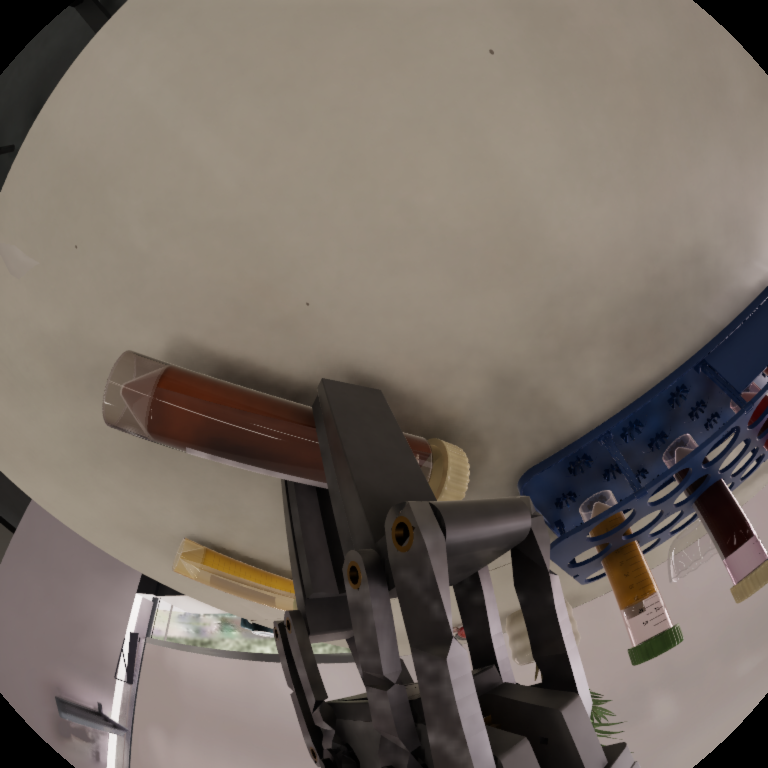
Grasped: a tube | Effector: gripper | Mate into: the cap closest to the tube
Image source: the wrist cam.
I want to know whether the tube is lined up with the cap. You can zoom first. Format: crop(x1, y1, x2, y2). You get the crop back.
crop(120, 210, 540, 630)
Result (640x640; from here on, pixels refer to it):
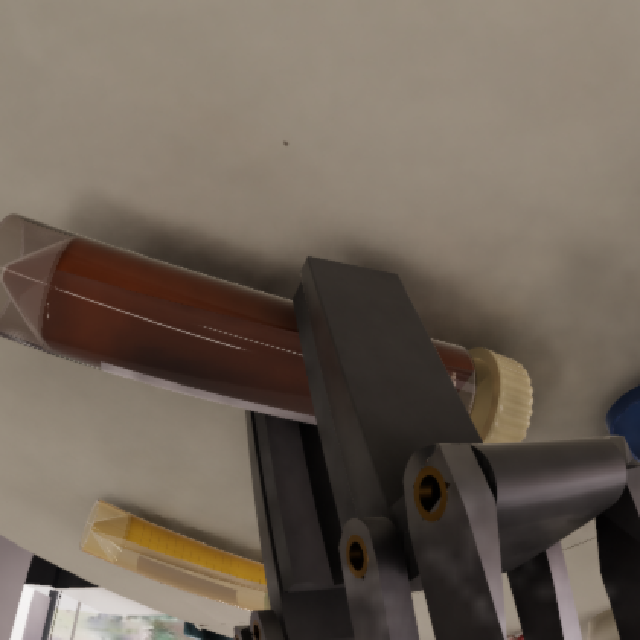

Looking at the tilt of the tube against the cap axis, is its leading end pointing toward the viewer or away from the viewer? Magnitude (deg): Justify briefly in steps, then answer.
If it were straight, the tube would be seen about 62° from end-on
It's seen about 59° from end-on
Its tail end leans 62 - 59 = 3° toward the viewer, so its leading end points away from the viewer
Final answer: 3° away

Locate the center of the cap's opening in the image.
(461, 407)

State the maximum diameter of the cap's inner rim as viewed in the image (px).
103

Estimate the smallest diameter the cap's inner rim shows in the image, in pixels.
52

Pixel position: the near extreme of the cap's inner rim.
(488, 415)

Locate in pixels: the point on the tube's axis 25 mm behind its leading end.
(361, 377)

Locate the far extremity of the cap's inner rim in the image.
(438, 399)

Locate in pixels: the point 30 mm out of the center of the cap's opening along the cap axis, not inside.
(360, 374)

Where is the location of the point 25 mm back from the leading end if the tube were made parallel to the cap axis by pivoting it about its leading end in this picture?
(362, 367)

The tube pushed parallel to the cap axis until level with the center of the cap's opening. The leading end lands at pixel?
(462, 400)

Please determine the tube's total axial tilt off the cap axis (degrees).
6
